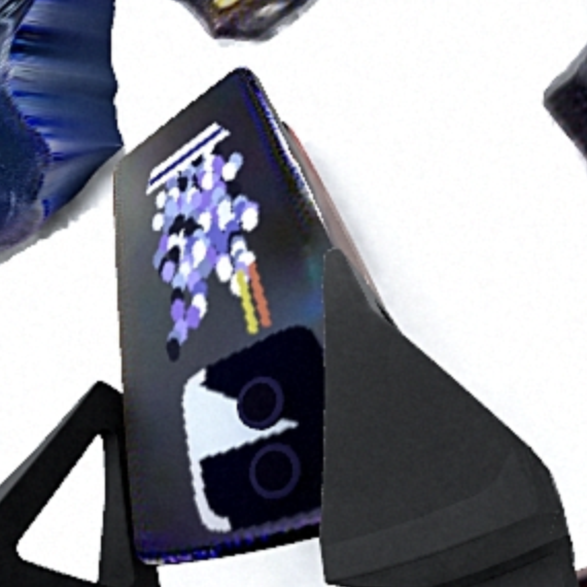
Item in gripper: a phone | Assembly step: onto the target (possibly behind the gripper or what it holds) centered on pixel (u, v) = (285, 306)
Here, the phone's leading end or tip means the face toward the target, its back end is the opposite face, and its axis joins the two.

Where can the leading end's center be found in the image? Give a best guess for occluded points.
[221, 278]
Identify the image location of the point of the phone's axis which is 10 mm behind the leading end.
[201, 265]
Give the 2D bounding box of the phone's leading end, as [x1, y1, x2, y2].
[124, 73, 433, 566]
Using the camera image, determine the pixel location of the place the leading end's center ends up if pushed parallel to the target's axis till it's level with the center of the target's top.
[288, 299]
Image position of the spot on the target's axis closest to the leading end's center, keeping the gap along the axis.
[218, 287]
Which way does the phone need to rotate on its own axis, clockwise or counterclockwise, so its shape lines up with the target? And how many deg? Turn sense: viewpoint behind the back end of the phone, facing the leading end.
0 deg
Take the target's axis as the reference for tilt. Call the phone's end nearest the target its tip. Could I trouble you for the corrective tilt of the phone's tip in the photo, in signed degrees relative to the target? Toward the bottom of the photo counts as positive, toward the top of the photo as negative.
-10°
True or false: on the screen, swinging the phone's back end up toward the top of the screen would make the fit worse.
True
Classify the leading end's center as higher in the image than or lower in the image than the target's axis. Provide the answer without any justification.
higher
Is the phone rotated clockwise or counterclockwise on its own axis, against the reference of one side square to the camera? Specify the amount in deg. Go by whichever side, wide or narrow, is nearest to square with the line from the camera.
35 deg clockwise
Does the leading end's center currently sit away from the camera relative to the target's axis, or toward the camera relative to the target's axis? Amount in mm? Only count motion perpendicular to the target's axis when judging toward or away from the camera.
0 mm
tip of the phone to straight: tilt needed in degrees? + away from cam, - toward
+9°
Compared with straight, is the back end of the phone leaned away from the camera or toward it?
Away from the camera
